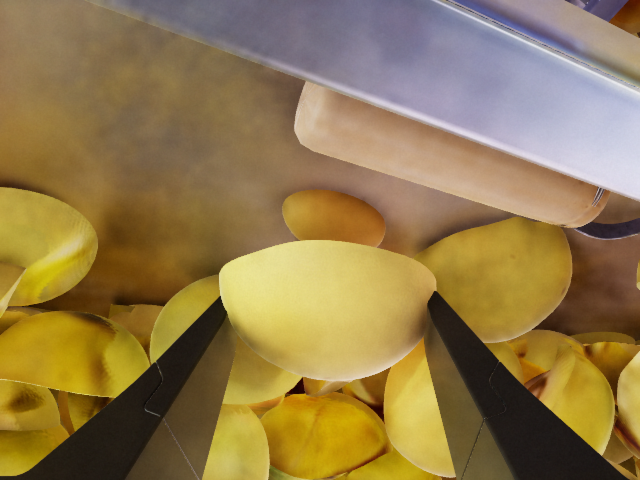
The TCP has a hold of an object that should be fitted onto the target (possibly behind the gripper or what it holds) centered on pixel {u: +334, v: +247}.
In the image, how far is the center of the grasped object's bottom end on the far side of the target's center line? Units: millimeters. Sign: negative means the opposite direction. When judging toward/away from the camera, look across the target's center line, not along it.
-8.1

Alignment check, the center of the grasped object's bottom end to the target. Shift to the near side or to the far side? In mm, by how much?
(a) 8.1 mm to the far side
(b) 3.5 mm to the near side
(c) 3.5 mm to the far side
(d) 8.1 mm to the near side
a

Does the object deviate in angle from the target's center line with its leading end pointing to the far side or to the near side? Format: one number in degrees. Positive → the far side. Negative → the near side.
-9

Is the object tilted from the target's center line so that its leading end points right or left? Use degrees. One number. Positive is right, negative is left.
-1

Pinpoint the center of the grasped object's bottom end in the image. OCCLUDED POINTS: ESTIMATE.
(329, 285)

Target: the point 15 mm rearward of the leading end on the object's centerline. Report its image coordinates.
(331, 331)

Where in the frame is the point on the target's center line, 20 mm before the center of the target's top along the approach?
(335, 297)

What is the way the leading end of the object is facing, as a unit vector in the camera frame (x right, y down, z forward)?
[-0.01, -0.89, 0.45]

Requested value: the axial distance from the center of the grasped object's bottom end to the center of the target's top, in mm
20.2 mm

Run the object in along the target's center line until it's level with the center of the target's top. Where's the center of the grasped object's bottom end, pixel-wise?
(329, 234)

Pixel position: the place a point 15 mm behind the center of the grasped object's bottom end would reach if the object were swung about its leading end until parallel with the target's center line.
(330, 328)
